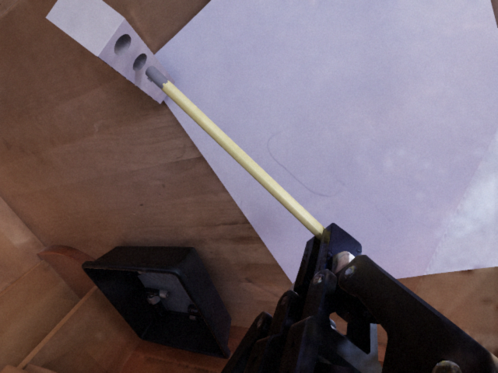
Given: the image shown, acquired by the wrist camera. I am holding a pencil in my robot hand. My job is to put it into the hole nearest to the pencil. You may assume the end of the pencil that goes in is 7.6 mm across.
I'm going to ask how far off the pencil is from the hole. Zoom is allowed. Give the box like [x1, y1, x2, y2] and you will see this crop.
[120, 30, 220, 130]
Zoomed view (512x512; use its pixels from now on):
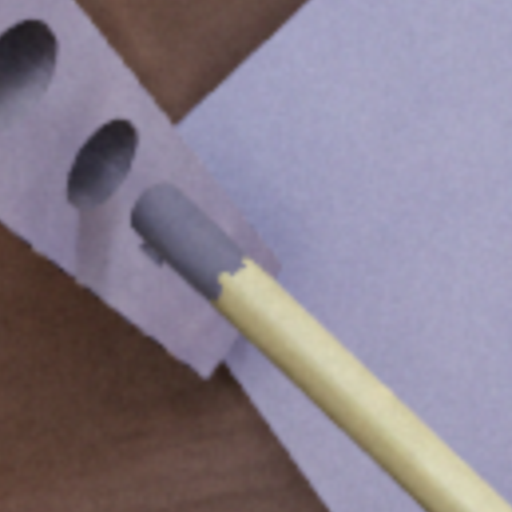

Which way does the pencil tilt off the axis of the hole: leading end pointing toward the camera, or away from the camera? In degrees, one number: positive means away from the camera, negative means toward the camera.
9

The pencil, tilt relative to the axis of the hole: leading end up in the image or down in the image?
up
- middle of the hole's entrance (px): x=102, y=165
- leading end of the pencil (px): x=152, y=205
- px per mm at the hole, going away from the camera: 4.5
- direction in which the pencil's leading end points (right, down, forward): [-0.72, -0.69, 0.08]
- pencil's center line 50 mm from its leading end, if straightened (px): x=492, y=467
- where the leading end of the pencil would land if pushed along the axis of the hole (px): x=100, y=165
